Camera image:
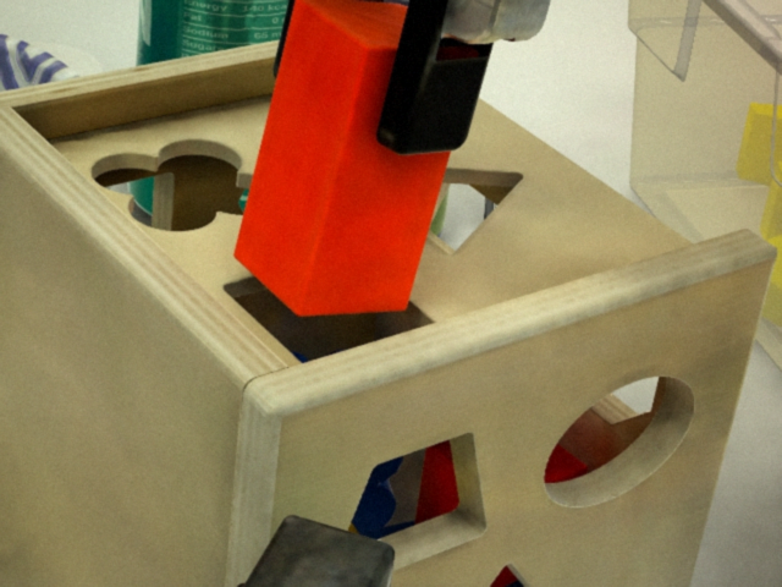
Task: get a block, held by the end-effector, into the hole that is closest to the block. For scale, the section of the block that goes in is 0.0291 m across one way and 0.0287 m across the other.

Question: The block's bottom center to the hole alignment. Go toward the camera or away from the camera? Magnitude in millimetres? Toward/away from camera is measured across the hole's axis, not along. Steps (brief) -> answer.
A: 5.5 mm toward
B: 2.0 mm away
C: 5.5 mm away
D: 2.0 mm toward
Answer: Bottom at (318, 284), hole at (329, 306)
Gap along the axis ≈ 3.9 mm
Pushed straight in, it lands at (317, 299)
Its miss has a component of 5.0 px away from the camera
Scale that way ≈ 2.45 px/mm
Offset = 5.0 / 2.45 = 2.0 mm
=> D
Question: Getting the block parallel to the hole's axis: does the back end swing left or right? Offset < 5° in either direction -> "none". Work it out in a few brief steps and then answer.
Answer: Bottom at (318, 284)
50 mm back along its center line: (375, 69)
If it were straight, that would be at (341, 76)
The difference has a component of 33.2 px right
At about 4.88 px/mm, that's 33.2 / 4.88 = 6.8 mm
Its back end leans asin(6.8 / 50) = 8° that way, so its bottom points left
=> left
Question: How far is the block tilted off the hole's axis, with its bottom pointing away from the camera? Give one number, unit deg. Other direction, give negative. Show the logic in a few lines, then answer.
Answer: If it were straight, the block would be seen about 58° from end-on
It's seen about 67° from end-on
Its back end leans 67 - 58 = 9° away from the camera, so its bottom points toward the camera
=> -9
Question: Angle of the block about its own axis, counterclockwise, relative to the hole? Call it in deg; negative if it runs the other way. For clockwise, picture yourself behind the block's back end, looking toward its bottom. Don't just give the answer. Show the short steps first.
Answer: Across its bottom, its midline runs from (262, 287) to (372, 282)
Matched to the hole, that would run from (264, 288) to (370, 280)
So it's rolled about 3° clockwise
=> -3
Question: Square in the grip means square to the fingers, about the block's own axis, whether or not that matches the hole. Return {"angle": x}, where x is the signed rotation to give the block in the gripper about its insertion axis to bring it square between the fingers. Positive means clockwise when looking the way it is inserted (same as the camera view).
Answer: {"angle": -10}
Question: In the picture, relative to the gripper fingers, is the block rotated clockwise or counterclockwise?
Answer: It's rotated clockwise.
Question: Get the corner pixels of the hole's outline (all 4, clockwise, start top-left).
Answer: (219, 286), (349, 251), (440, 326), (307, 367)
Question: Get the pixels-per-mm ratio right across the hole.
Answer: 4.6
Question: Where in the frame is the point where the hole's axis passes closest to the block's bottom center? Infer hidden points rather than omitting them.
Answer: (331, 291)
